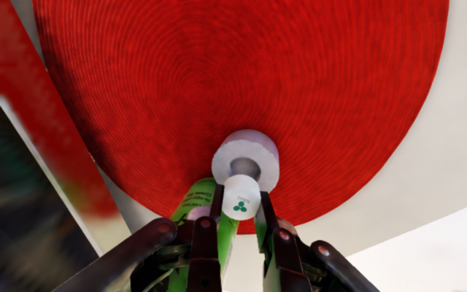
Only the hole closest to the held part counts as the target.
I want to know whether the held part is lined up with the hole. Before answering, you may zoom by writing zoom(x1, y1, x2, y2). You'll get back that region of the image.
zoom(200, 130, 300, 230)
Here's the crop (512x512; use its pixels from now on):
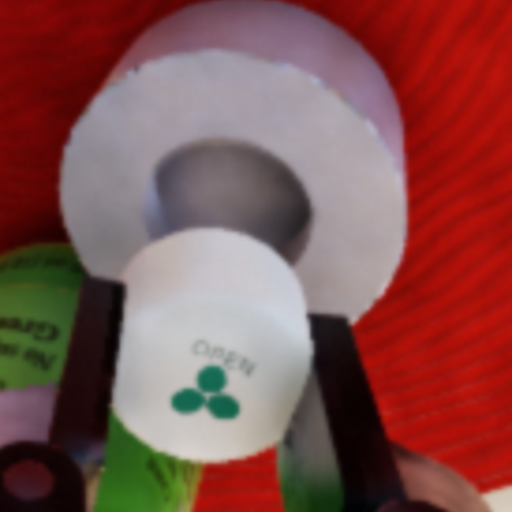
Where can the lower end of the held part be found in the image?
(207, 307)
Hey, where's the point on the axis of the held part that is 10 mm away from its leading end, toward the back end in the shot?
(208, 349)
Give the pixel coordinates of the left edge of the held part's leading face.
(114, 288)
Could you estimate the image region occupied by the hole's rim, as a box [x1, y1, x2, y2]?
[141, 138, 312, 287]
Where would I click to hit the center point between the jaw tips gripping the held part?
(202, 348)
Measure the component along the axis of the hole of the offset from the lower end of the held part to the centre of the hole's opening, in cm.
2.3 cm
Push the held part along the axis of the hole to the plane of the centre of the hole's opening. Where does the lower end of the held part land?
(230, 229)
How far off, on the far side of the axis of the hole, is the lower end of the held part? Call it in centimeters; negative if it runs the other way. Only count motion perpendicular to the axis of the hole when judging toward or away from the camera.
0.3
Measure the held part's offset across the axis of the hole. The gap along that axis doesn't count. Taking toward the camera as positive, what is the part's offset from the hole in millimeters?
-3 mm
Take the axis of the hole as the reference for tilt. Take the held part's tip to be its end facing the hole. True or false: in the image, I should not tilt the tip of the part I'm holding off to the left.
True
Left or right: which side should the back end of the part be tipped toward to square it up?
Left
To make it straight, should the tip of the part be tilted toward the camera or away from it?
The tip should be tilted 4.8° toward the camera.
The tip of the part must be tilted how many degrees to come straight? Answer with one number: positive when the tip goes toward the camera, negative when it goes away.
+4.8°
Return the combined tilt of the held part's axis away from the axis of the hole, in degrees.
11.6°
